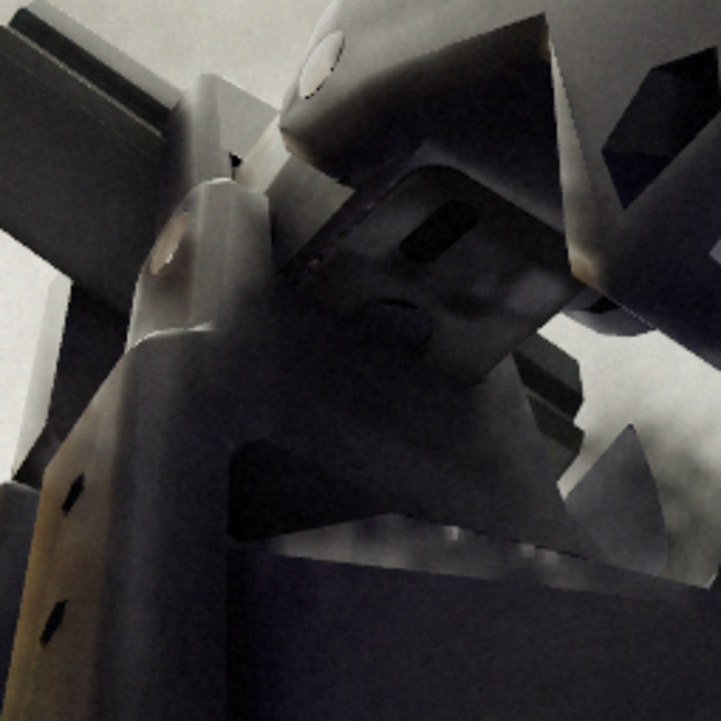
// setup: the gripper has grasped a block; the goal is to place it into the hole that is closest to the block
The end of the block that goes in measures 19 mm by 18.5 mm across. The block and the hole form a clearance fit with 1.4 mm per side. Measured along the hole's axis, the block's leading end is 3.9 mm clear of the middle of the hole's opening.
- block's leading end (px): (534, 468)
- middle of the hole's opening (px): (582, 562)
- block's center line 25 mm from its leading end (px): (330, 330)
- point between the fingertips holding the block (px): (206, 225)
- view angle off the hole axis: 62 deg
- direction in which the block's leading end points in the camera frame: [0.82, 0.56, 0.07]
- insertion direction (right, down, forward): [0.83, 0.52, 0.20]
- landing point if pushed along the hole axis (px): (565, 487)
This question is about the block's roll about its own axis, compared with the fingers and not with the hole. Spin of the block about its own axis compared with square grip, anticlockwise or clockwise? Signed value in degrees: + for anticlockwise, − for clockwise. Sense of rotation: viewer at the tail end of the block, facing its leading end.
-2
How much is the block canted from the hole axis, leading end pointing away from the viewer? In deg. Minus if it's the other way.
-7
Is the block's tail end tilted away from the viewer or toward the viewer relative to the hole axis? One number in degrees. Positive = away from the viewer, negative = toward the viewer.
7
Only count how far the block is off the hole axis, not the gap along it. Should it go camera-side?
Yes.
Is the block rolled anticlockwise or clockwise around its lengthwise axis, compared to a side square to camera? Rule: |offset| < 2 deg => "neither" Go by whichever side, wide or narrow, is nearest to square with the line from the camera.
clockwise
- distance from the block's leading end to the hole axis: 12 mm
